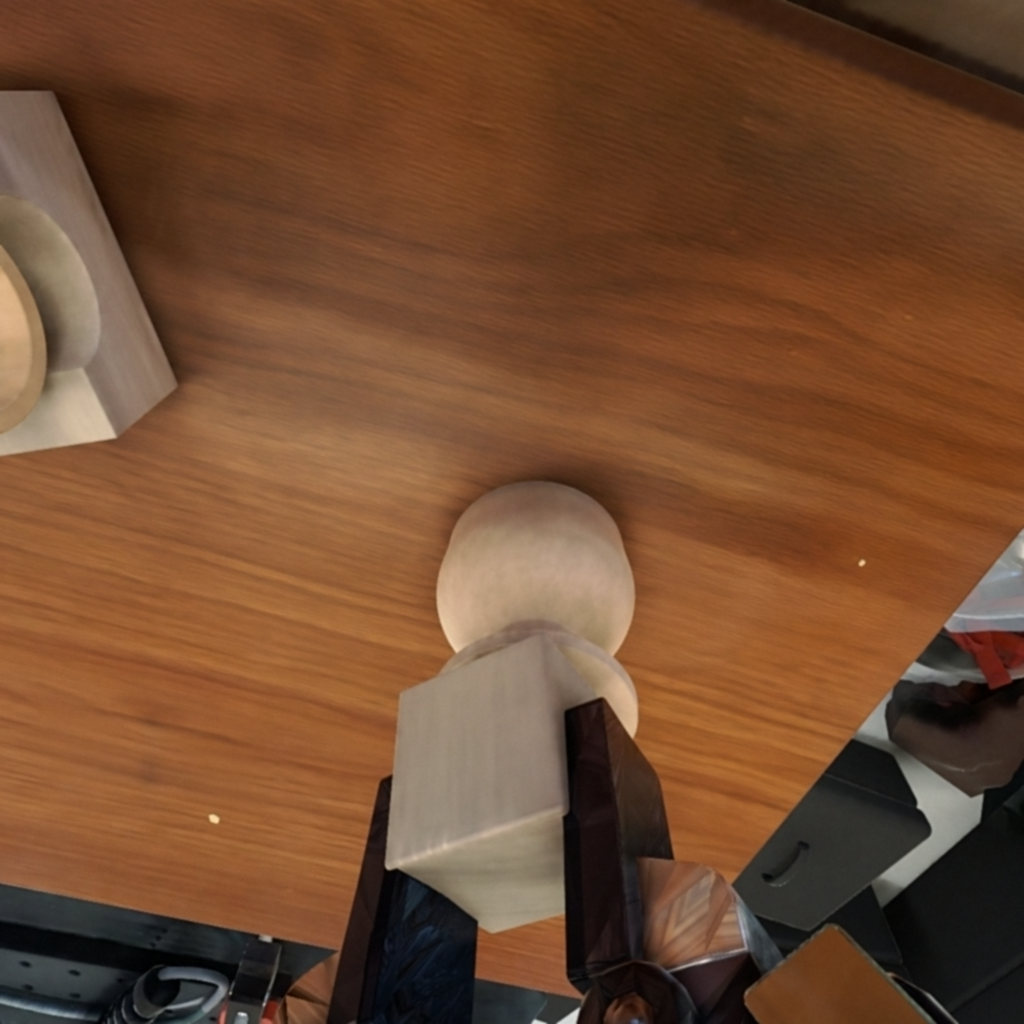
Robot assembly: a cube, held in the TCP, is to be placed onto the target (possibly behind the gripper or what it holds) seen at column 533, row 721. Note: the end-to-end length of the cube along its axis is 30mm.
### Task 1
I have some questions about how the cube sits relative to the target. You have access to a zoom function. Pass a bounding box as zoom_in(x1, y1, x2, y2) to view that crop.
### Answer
zoom_in(230, 440, 780, 990)
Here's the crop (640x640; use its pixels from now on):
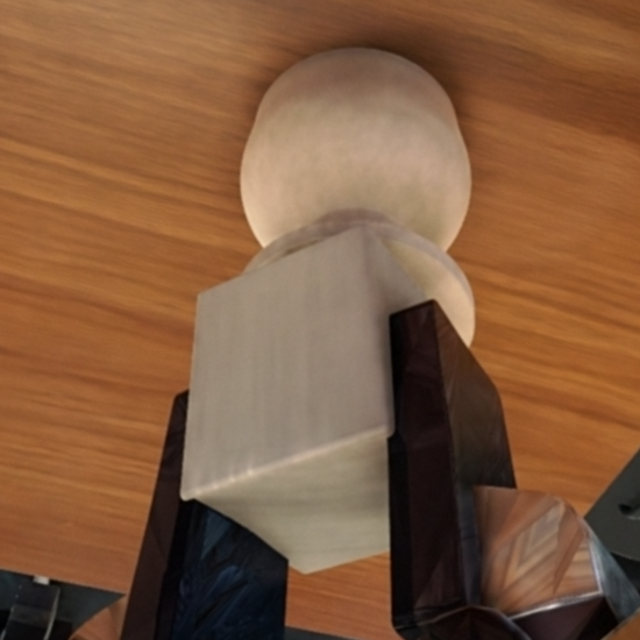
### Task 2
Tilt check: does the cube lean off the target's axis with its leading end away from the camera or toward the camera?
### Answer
toward
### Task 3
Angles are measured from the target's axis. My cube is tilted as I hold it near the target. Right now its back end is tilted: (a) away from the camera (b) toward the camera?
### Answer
a
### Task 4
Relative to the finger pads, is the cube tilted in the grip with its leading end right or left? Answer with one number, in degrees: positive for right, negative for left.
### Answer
1
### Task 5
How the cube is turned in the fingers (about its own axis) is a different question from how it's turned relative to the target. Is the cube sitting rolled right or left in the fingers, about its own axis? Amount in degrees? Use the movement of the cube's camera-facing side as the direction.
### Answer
0 degrees
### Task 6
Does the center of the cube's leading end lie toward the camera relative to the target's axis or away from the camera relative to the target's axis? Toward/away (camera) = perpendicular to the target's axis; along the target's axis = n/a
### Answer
toward
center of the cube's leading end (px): [328, 308]
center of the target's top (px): [352, 328]
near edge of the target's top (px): [356, 235]
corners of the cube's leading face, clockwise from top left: [194, 290], [365, 219], [454, 325], [298, 380]
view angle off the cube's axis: 54 degrees
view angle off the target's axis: 48 degrees
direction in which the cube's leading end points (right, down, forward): [-0.04, -0.63, 0.78]
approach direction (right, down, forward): [0.04, -0.51, 0.86]
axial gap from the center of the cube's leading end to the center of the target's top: 9 mm
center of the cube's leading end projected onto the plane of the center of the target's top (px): [330, 266]
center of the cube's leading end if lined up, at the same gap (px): [352, 371]
